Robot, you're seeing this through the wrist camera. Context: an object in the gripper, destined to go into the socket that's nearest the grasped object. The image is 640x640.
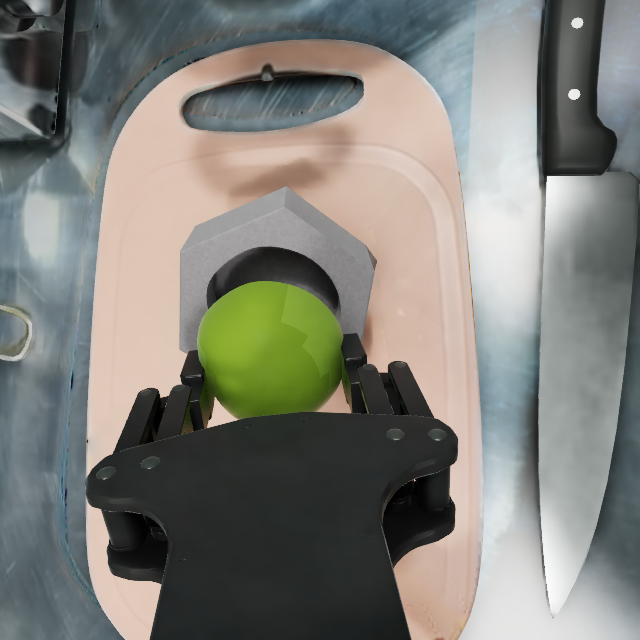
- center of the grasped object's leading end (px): [272, 350]
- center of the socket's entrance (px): [273, 312]
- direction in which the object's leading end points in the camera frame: [-0.03, -0.43, 0.90]
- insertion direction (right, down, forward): [-0.03, -0.45, 0.89]
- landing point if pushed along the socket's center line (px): [275, 320]
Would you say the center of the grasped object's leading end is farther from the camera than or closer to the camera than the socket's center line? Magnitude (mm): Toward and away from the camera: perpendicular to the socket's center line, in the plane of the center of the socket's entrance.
farther, 3.7 mm
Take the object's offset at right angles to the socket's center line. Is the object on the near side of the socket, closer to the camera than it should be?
No
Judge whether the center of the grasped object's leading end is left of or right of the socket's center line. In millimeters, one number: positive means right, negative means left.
+0.8
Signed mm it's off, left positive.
-0.8 mm
